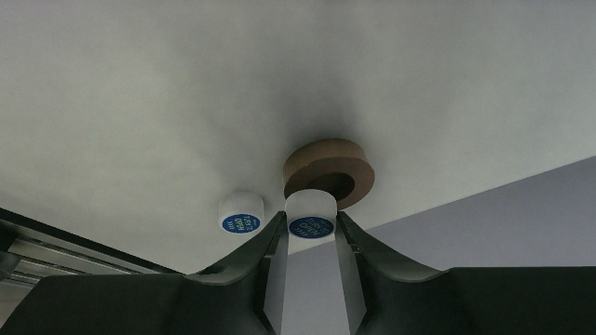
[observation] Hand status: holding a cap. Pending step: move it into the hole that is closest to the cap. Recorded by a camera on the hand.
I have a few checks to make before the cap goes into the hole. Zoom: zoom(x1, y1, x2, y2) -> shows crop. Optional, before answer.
zoom(230, 130, 370, 270)
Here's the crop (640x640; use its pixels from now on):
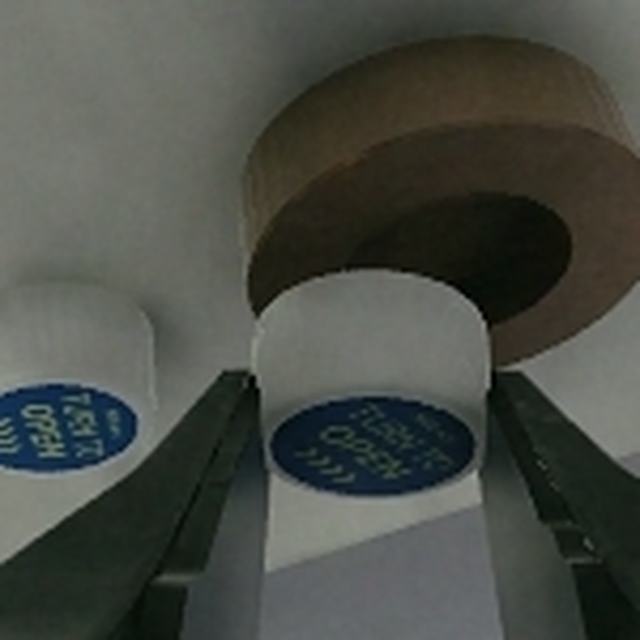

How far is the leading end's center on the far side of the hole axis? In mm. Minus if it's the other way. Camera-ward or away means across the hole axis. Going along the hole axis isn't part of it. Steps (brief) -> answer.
Leading end at [370, 338], hole at [457, 270]
Gap along the axis ≈ 6.7 mm
Pushed straight in, it lands at [361, 297]
Its miss has a component of 4.3 px farther from the camera
Scale that way ≈ 4.35 px/mm
Offset = 4.3 / 4.35 = 1.0 mm
Answer: +1.0

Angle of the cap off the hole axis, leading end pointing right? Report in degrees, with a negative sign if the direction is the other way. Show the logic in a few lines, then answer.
Leading end at [370, 338]
10 mm back along its center line: [371, 406]
If it were straight, that would be at [383, 405]
The difference has a component of 11.8 px left
At about 8.02 px/mm, that's 11.8 / 8.02 = 1.5 mm
Its back end leans asin(1.5 / 10) = 9° that way, so its leading end points right
Answer: +9
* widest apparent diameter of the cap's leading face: 232 px
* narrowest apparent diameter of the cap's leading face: 129 px
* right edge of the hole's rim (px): [572, 244]
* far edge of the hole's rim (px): [468, 333]
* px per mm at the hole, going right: 7.6
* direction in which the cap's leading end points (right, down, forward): [0.02, -0.74, 0.67]
